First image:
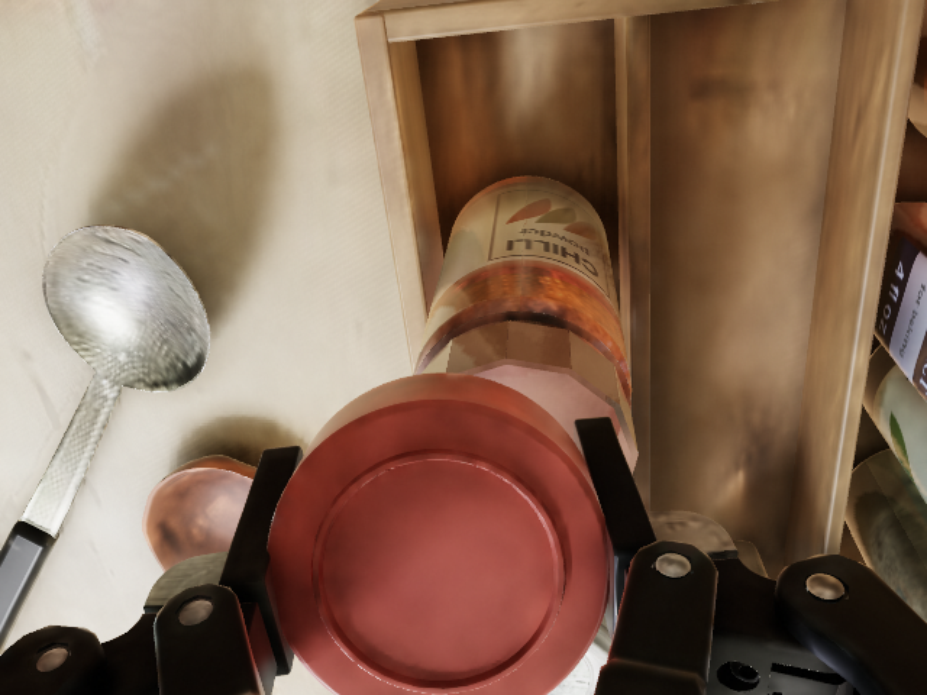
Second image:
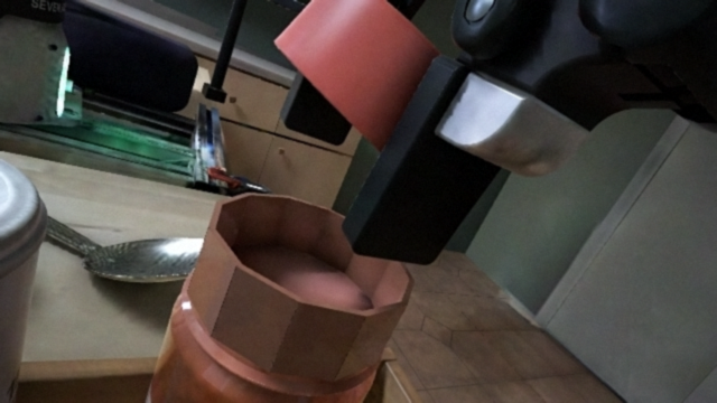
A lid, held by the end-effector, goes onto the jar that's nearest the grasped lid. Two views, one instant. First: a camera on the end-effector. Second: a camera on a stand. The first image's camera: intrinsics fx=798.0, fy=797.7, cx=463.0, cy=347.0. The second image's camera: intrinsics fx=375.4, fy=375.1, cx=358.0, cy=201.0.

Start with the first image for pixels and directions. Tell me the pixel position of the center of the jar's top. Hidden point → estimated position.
(517, 460)

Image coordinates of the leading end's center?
(443, 526)

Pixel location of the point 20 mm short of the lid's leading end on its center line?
(438, 572)

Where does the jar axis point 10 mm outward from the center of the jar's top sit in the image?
(516, 490)

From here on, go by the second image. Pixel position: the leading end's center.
(361, 129)

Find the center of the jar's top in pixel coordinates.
(318, 242)

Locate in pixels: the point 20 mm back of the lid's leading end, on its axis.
(419, 69)

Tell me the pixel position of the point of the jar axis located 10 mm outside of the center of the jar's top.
(334, 205)

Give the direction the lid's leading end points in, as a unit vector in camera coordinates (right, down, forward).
[-0.70, 0.70, 0.16]

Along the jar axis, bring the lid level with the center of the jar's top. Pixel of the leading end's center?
(322, 221)

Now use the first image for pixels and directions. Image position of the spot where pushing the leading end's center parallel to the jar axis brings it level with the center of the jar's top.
(456, 439)

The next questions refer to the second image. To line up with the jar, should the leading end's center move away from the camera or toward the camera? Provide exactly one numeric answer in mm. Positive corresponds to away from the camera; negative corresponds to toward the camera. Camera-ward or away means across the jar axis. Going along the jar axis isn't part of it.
-13.6

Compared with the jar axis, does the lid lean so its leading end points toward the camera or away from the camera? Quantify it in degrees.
Toward, 6°

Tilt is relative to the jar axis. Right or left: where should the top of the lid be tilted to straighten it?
left
